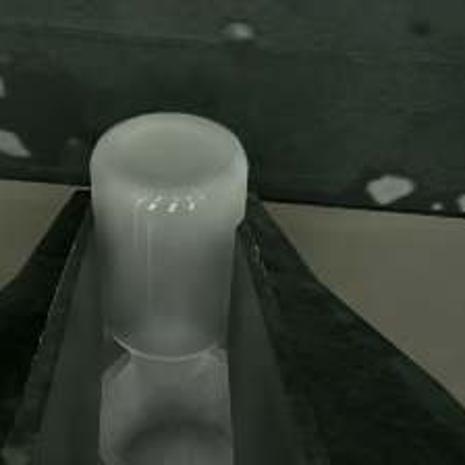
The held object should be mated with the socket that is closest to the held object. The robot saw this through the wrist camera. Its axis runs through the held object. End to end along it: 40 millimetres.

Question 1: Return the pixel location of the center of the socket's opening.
x=178, y=412
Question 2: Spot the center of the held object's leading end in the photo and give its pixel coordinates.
x=168, y=354
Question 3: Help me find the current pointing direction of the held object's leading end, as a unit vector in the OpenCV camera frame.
[0.02, 0.85, 0.53]
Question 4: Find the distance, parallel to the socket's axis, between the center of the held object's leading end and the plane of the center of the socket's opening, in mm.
8.3 mm
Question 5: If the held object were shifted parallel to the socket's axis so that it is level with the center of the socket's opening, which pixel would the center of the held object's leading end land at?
x=168, y=383
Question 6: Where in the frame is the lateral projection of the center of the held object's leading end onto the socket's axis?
x=178, y=383
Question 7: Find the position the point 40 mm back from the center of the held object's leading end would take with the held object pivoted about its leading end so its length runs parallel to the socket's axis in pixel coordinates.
x=166, y=171
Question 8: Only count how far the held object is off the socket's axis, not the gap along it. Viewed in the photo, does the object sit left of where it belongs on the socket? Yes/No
Yes
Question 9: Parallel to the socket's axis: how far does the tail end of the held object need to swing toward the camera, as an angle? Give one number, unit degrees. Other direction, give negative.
6
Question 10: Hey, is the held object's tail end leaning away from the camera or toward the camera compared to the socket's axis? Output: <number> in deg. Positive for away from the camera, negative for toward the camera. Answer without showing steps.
6
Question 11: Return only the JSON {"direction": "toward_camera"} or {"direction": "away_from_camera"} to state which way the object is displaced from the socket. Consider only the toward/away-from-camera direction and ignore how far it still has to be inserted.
{"direction": "away_from_camera"}
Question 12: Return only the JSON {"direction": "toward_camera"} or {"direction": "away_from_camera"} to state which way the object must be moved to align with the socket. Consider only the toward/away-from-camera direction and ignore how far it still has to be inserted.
{"direction": "toward_camera"}
